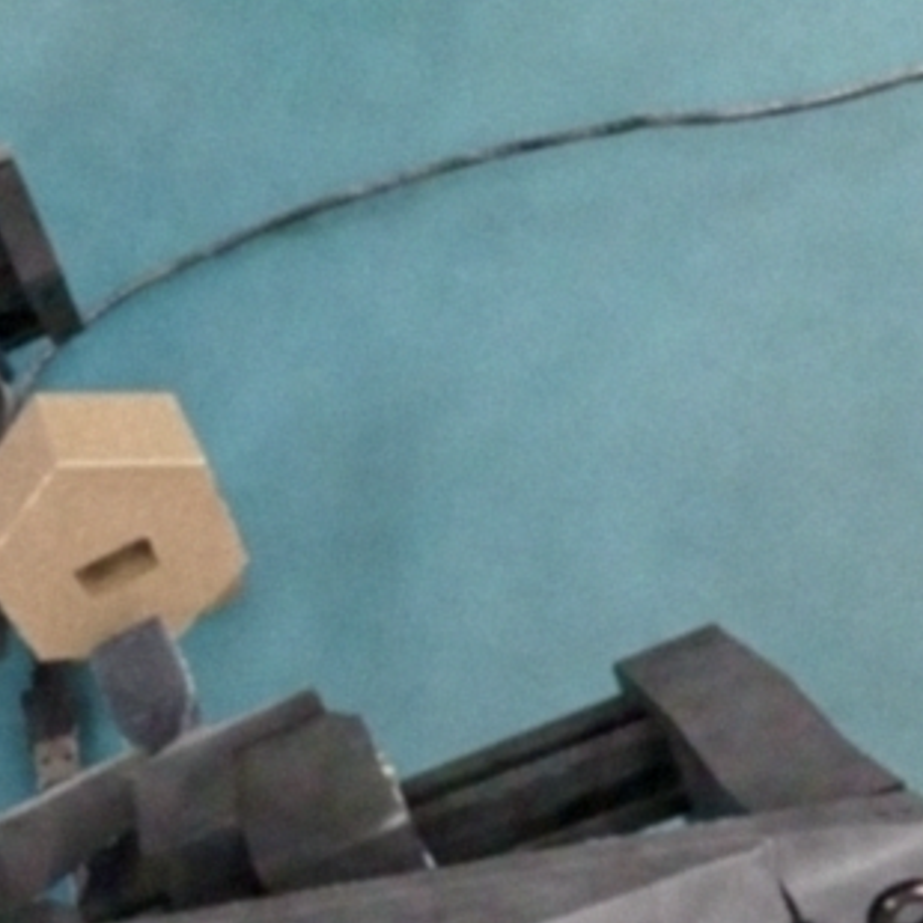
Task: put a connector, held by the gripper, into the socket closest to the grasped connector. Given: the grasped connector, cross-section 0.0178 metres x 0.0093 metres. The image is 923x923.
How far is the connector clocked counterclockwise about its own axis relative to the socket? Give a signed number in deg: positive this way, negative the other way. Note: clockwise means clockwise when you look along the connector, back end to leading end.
2
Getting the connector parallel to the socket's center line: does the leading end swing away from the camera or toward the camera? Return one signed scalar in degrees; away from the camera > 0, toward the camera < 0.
6
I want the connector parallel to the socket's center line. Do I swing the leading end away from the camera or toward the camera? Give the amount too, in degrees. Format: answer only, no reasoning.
away, 6°
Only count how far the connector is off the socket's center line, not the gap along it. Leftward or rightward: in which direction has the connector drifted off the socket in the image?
Leftward
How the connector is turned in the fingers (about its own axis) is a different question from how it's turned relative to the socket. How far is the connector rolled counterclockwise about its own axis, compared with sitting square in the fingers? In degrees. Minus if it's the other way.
-2
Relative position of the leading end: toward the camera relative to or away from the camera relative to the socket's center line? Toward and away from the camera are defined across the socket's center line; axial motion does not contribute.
away
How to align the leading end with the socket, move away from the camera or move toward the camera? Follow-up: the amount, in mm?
toward, 1.6 mm
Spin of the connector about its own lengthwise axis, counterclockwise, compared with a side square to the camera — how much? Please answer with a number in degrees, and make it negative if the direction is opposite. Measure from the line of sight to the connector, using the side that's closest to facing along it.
9
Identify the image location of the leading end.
(129, 641)
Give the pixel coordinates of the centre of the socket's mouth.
(117, 568)
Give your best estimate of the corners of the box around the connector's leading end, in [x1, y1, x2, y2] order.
[84, 610, 172, 670]
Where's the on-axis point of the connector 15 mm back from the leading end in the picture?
(150, 694)
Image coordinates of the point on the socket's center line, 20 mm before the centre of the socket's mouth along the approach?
(138, 626)
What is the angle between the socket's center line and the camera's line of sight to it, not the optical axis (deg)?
41°
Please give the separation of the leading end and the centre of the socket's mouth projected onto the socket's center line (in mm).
21.5 mm
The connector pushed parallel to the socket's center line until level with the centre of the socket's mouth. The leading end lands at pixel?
(107, 577)
